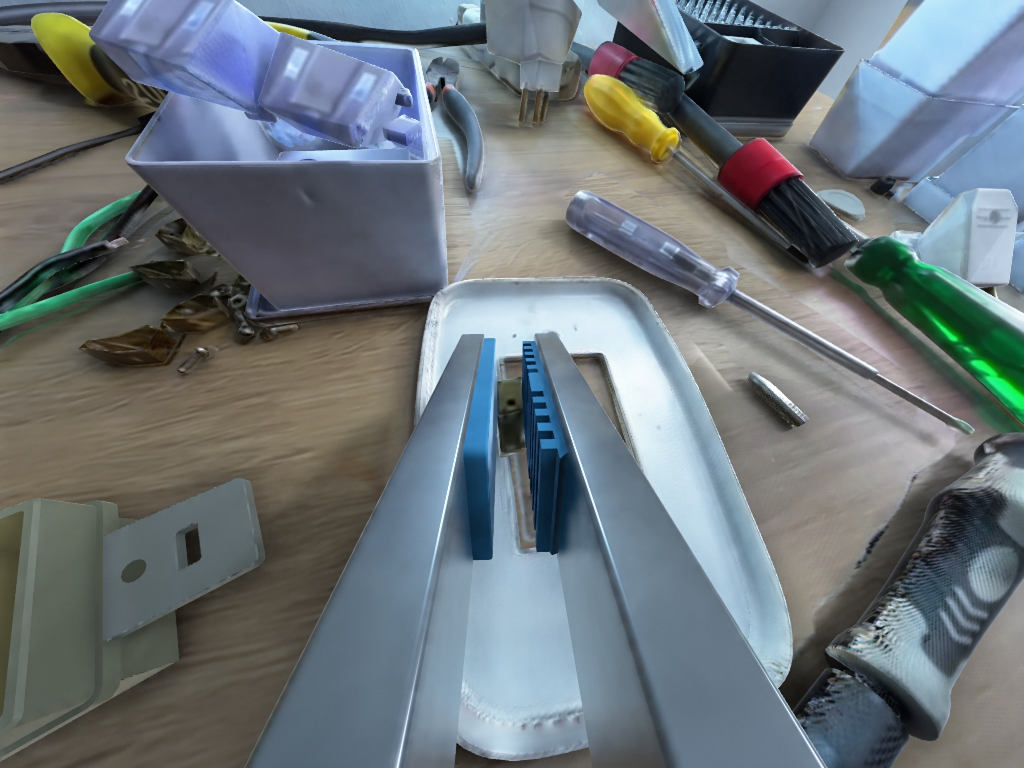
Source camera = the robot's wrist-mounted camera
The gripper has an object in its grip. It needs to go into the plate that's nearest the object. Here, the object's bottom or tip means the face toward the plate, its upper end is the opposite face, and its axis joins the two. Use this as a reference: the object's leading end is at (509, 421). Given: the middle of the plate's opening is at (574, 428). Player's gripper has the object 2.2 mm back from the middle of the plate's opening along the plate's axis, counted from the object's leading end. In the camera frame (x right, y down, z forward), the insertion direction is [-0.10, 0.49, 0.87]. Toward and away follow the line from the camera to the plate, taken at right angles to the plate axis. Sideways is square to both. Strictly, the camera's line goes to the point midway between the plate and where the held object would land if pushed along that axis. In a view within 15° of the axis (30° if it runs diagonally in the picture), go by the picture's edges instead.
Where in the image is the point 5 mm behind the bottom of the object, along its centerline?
(511, 415)
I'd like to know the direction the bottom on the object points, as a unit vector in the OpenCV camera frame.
[-0.10, 0.45, 0.89]
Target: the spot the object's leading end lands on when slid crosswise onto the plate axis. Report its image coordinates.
(576, 425)
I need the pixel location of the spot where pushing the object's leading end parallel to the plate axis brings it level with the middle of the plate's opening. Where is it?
(508, 424)
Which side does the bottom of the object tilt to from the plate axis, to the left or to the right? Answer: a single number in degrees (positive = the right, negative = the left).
-1
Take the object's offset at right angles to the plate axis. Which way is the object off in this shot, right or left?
It's off to the left.
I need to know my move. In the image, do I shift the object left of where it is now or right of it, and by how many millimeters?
Right of it, 18.0 mm
